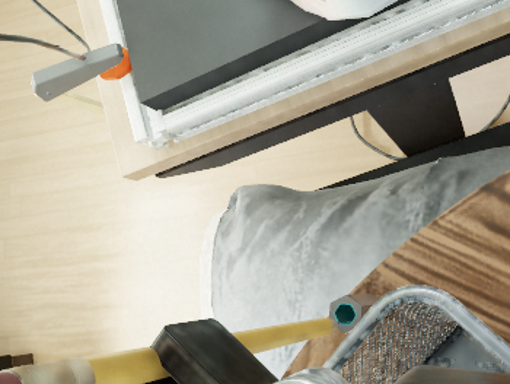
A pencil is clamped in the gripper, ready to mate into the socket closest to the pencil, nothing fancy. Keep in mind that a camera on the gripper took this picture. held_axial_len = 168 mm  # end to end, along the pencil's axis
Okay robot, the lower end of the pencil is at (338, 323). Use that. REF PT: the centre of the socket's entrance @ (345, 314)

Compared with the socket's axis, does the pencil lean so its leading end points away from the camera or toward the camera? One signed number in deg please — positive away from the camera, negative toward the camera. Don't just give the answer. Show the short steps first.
If it were straight, the pencil would be seen about 18° from end-on
It's seen about 19° from end-on
Its rear end leans 19 - 18 = 1° away from the camera, so its leading end points toward the camera
Final answer: -1
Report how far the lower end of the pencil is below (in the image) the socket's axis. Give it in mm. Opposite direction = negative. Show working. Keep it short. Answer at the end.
Leading end at (338, 323), socket at (345, 314)
Gap along the axis ≈ 7.2 mm
Pushed straight in, it lands at (343, 322)
Its miss has a component of 7.9 px down in the image
Scale that way ≈ 2.23 px/mm
Offset = 7.9 / 2.23 = 3.5 mm
Final answer: 3.5
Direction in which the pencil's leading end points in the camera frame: [0.31, 0.00, 0.95]
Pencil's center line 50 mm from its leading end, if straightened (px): (293, 331)
